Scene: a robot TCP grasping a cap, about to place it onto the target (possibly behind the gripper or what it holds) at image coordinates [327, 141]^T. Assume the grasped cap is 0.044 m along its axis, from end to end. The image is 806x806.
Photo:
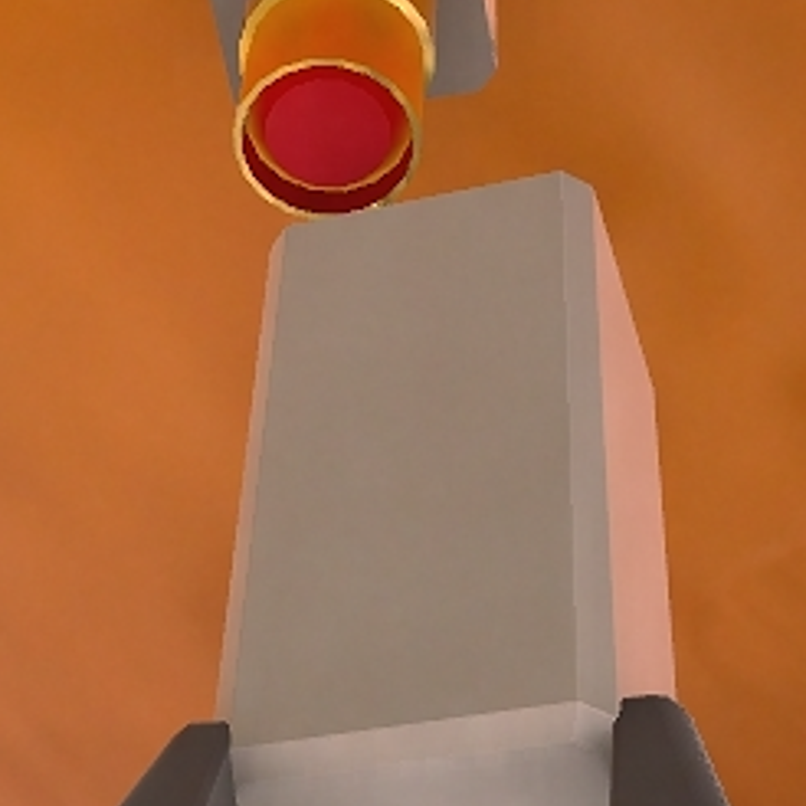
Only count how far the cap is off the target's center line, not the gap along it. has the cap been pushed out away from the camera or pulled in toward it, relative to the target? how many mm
pushed out away from the camera, 5.7 mm
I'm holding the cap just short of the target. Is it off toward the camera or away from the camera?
It's off away from the camera.
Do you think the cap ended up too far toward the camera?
No
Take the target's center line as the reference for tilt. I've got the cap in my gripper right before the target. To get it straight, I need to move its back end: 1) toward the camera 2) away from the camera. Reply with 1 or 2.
1
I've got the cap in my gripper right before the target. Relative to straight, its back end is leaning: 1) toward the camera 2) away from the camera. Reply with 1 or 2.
2
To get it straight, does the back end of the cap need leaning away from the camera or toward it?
Toward the camera
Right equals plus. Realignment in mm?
-10.1 mm
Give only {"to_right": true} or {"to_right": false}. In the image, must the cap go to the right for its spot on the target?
{"to_right": false}
